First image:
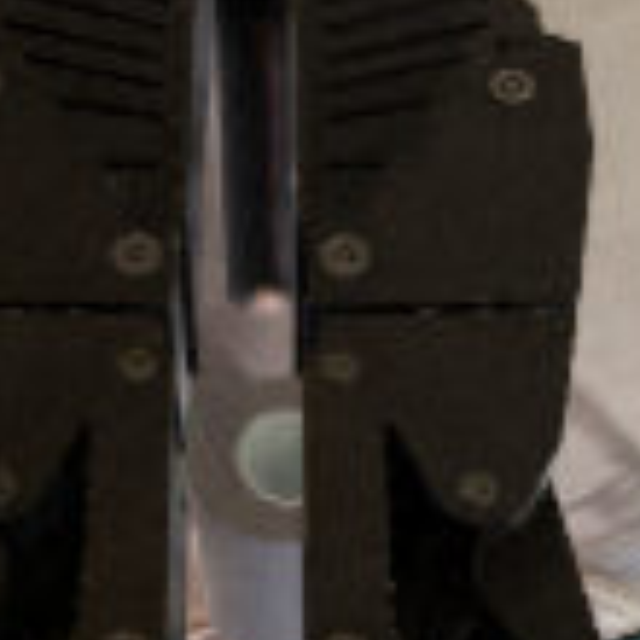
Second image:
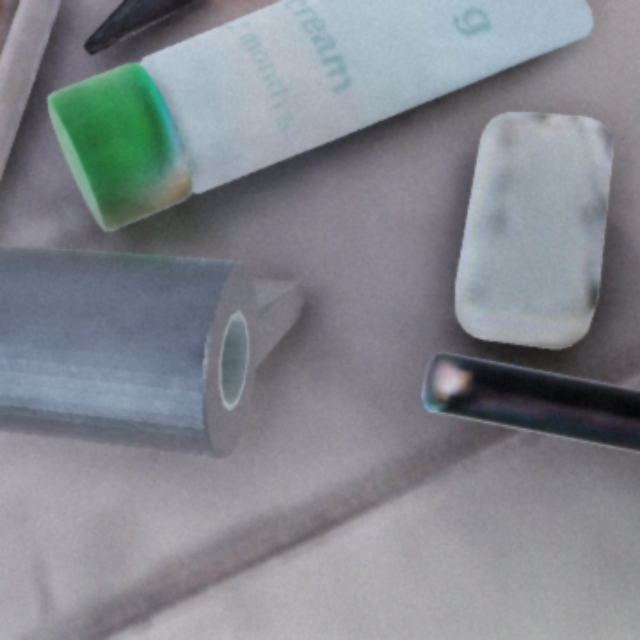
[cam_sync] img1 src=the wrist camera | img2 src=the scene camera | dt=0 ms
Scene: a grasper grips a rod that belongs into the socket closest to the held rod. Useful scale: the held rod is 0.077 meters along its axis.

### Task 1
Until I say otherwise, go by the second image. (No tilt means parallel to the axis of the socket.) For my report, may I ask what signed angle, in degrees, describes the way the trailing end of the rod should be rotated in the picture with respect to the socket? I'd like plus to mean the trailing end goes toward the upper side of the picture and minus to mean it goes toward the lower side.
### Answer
+6°
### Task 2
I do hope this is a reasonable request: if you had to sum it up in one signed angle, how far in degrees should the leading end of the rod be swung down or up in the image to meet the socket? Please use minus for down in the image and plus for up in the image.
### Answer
-6°
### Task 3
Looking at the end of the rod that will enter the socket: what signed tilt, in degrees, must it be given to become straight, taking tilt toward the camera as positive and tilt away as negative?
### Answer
-10°
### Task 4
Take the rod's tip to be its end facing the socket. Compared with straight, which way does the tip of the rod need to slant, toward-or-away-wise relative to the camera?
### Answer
Away from the camera
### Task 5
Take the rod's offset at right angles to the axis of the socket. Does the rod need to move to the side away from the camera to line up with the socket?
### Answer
No
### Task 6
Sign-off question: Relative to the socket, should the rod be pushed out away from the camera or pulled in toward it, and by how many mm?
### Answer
In toward the camera, 9.1 mm
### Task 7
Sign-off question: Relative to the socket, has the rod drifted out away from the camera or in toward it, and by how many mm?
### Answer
Out away from the camera, 9.1 mm
